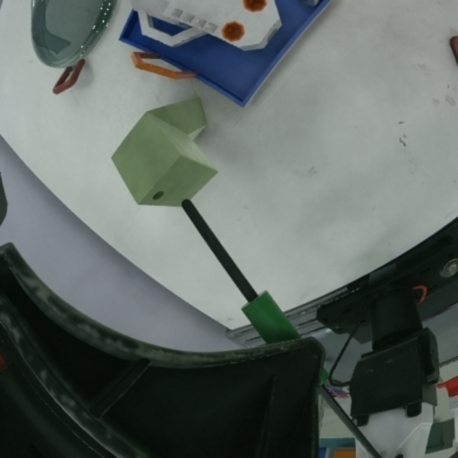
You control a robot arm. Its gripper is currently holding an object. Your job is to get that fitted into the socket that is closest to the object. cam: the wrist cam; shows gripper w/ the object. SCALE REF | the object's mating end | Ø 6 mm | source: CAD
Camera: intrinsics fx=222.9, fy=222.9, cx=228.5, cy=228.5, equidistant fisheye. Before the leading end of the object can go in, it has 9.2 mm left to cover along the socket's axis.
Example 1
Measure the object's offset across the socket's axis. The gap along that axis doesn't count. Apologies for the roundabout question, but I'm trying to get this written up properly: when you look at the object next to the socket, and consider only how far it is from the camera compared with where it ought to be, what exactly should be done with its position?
Move it closer to the camera
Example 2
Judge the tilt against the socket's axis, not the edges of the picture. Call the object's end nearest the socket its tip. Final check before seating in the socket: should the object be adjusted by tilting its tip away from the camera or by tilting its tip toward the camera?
It should be adjusted by tilting its tip 2.6° toward the camera.
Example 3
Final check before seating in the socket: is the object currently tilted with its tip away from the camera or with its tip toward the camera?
It is tilted with its tip 2.6° away from the camera.
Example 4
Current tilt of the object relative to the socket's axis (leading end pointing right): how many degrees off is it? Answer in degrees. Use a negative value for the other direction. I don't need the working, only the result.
+1.7
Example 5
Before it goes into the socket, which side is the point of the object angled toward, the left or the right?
It's angled toward the right.
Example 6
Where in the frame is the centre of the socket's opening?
(158, 195)
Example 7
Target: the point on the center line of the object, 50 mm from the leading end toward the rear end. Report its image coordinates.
(239, 279)
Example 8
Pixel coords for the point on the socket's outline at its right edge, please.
(163, 191)
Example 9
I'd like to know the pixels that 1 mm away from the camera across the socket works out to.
0.9
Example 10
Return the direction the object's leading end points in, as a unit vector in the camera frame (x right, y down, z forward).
[-0.58, -0.79, 0.23]
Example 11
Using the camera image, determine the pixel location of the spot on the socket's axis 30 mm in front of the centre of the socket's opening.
(189, 240)
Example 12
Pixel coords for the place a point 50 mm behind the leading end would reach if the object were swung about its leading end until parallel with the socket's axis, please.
(241, 277)
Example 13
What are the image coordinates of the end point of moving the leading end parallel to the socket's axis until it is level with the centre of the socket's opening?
(175, 188)
